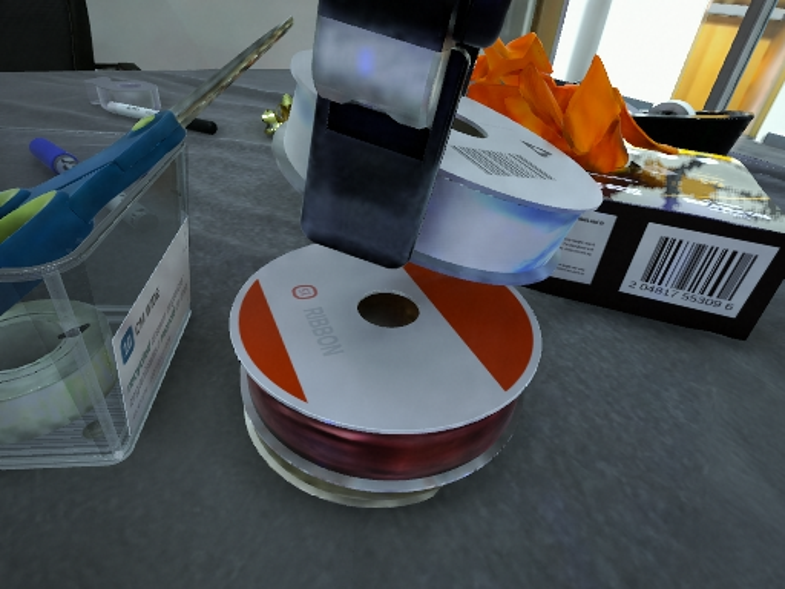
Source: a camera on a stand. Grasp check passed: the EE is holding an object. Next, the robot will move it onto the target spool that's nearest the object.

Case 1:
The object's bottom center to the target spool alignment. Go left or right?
Left

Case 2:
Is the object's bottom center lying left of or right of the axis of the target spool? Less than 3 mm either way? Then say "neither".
Right

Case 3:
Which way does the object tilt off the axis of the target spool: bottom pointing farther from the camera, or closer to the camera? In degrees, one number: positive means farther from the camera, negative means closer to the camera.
0

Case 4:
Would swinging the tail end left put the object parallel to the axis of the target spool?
Yes

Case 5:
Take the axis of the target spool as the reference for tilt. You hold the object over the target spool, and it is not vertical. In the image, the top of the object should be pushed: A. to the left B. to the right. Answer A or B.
A
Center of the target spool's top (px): [388, 306]
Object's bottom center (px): [423, 188]
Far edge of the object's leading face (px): [425, 145]
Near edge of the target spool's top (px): [371, 429]
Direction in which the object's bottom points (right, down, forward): [-0.36, 0.75, 0.55]
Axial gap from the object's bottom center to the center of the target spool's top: 40.8 mm
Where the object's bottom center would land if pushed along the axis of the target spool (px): [408, 307]
